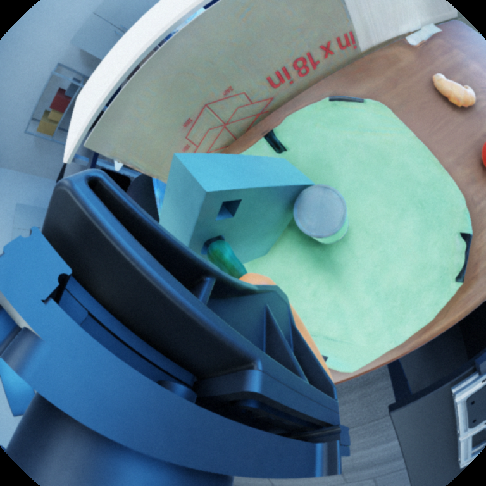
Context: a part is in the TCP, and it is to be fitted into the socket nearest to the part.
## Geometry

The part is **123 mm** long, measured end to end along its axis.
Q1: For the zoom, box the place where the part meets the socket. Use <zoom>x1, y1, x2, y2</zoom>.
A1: <zoom>150, 200, 250, 300</zoom>
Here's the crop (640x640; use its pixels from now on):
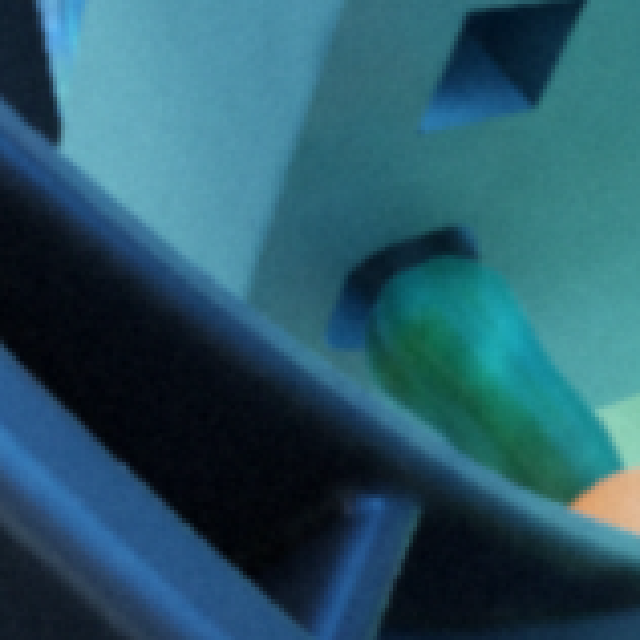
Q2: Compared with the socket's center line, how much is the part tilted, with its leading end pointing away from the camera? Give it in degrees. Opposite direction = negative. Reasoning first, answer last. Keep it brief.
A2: If it were straight, the part would be seen about 63° from end-on
It's seen about 68° from end-on
Its rear end leans 68 - 63 = 5° away from the camera, so its leading end points toward the camera
=> -5
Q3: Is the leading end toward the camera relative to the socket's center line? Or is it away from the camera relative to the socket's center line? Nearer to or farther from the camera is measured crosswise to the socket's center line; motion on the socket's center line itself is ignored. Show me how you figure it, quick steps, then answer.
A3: Leading end at [403, 286], socket at [403, 289]
Gap along the axis ≈ 3.2 mm
Pushed straight in, it lands at [387, 265]
Its miss has a component of 28.8 px toward the camera
Scale that way ≈ 4.29 px/mm
Offset = 28.8 / 4.29 = 6.7 mm
=> toward
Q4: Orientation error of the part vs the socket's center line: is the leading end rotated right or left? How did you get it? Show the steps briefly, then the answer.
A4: Leading end at [403, 286]
30 mm back along its center line: [581, 504]
If it were straight, that would be at [566, 507]
The difference has a component of 13.7 px right
At about 10.12 px/mm, that's 13.7 / 10.12 = 1.4 mm
Its rear end leans asin(1.4 / 30) = 3° that way, so its leading end points left
=> left
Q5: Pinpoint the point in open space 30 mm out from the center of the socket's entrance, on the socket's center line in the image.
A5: [557, 498]
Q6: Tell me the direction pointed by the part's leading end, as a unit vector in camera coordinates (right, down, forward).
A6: [-0.63, -0.72, 0.29]
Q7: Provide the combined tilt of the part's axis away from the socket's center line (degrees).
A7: 6°
